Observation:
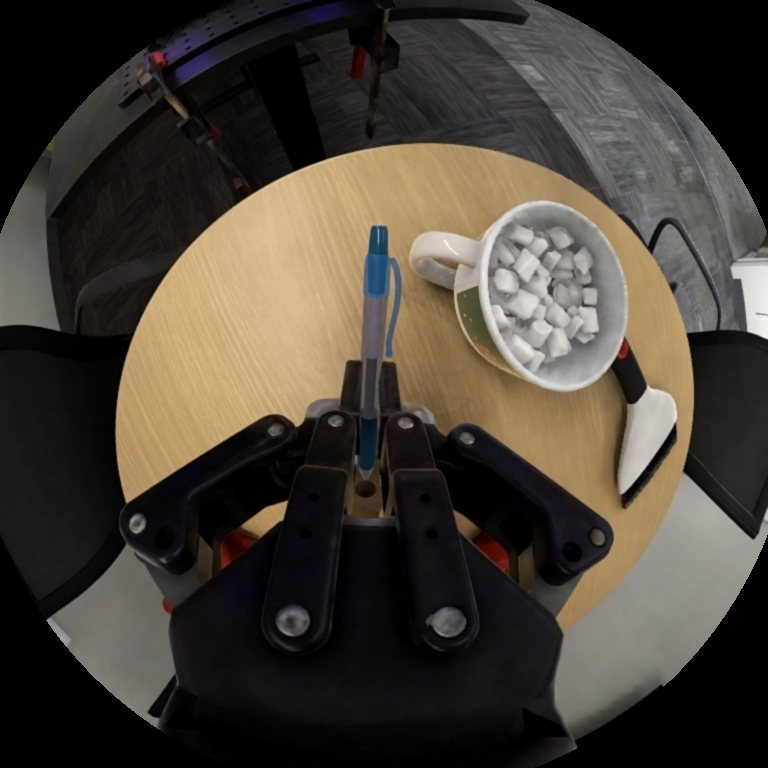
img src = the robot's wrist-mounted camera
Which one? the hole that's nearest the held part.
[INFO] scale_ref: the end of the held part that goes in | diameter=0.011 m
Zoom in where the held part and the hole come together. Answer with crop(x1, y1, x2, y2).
crop(320, 430, 420, 530)
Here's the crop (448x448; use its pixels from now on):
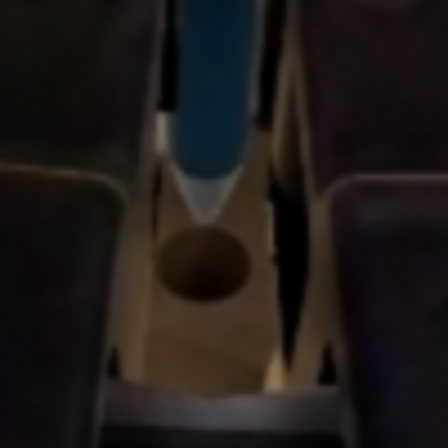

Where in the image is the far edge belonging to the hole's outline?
[205, 226]

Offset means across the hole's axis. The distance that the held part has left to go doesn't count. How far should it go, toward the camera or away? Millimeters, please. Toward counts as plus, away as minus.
+7 mm

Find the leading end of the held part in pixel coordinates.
[204, 220]

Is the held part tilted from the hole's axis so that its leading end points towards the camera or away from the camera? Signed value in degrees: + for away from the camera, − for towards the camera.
0

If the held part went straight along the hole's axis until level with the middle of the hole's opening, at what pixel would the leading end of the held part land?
[203, 224]

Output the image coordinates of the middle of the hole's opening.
[203, 264]

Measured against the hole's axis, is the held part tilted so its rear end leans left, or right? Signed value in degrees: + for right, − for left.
0

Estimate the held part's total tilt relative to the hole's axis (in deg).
0°
